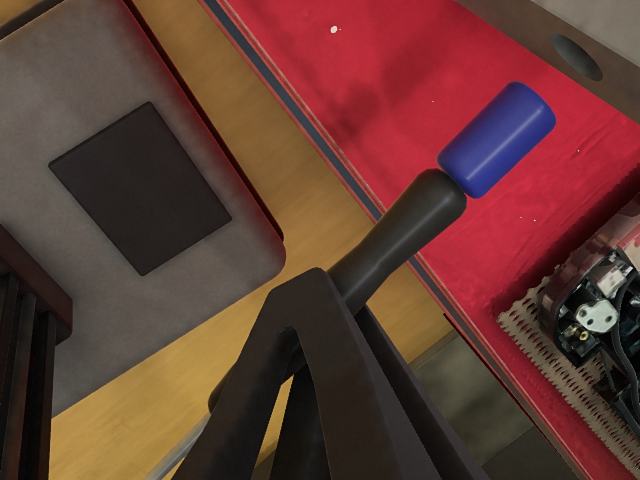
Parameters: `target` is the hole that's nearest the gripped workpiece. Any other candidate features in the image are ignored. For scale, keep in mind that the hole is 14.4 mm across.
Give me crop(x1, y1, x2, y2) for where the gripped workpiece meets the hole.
crop(330, 0, 640, 310)
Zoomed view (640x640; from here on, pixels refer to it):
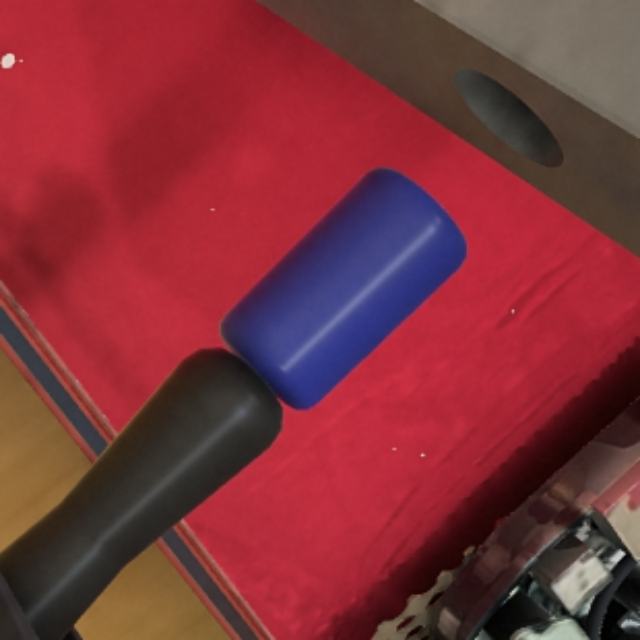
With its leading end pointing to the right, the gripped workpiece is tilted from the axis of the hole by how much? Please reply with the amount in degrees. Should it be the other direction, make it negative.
+0.9
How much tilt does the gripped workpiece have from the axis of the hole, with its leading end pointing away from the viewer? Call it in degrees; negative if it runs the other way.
+0.3
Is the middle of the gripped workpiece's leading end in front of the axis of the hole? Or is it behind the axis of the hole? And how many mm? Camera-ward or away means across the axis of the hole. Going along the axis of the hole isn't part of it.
In front, 4 mm
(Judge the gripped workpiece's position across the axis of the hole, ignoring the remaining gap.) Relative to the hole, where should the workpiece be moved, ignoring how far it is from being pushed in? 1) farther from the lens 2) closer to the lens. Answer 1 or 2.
1
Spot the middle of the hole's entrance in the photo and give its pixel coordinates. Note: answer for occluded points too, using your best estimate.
(508, 118)
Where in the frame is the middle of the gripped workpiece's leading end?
(426, 206)
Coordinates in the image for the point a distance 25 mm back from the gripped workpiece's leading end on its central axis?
(247, 383)
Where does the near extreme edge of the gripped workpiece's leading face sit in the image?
(437, 194)
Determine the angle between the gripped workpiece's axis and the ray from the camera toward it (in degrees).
77.6°
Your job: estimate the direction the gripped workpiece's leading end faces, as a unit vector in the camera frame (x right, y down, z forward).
[0.69, -0.71, -0.14]
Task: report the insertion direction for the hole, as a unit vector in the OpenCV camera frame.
[0.68, -0.72, -0.14]
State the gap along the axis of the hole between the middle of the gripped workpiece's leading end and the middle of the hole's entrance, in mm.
13 mm
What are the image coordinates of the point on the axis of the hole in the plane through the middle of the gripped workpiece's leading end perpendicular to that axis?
(418, 210)
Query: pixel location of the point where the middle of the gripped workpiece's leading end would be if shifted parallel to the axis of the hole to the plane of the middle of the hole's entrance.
(518, 112)
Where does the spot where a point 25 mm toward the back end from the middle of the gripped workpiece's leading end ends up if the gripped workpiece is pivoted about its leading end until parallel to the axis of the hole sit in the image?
(250, 386)
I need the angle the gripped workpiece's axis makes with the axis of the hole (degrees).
1.0°
